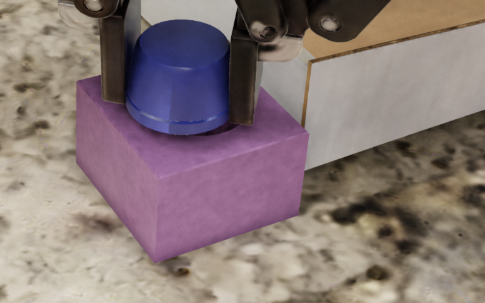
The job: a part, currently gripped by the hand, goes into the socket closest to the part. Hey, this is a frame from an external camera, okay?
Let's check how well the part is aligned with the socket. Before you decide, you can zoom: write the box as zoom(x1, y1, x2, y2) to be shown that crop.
zoom(20, 0, 280, 260)
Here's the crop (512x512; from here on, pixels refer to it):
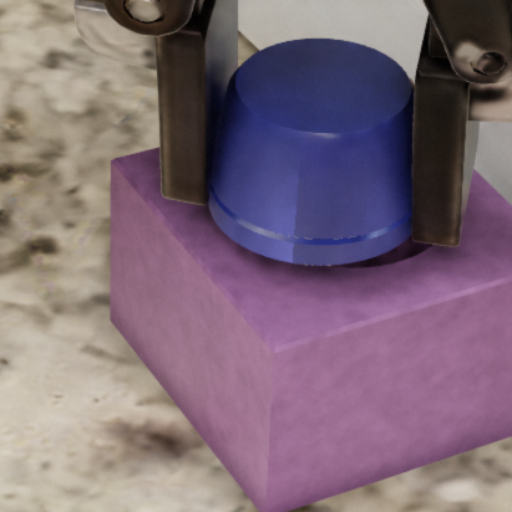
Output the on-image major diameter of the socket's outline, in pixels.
214 px
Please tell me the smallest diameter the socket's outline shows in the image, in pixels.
121 px
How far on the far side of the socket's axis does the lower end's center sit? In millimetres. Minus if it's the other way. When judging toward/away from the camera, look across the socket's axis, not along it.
-11.8
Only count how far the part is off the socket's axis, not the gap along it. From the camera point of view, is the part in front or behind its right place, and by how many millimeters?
In front, 11.8 mm
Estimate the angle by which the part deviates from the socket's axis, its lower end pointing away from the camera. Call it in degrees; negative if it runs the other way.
1
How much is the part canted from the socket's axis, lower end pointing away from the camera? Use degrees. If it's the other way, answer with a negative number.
1
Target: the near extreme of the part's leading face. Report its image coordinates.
x=311, y=271
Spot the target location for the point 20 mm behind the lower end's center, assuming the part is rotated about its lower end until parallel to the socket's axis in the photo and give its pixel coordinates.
x=322, y=92
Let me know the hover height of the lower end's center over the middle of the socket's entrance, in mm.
7.6 mm
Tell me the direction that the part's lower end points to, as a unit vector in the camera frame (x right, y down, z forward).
[-0.07, 0.79, 0.61]
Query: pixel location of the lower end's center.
x=315, y=206
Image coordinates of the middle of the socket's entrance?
x=345, y=204
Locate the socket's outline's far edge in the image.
x=348, y=145
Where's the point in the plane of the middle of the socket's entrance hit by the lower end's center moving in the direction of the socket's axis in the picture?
x=313, y=248
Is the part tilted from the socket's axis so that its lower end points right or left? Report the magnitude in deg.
0°
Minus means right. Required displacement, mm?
-4.4 mm
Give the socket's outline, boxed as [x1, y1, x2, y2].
[238, 146, 451, 267]
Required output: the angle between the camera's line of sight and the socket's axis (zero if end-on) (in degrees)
55°
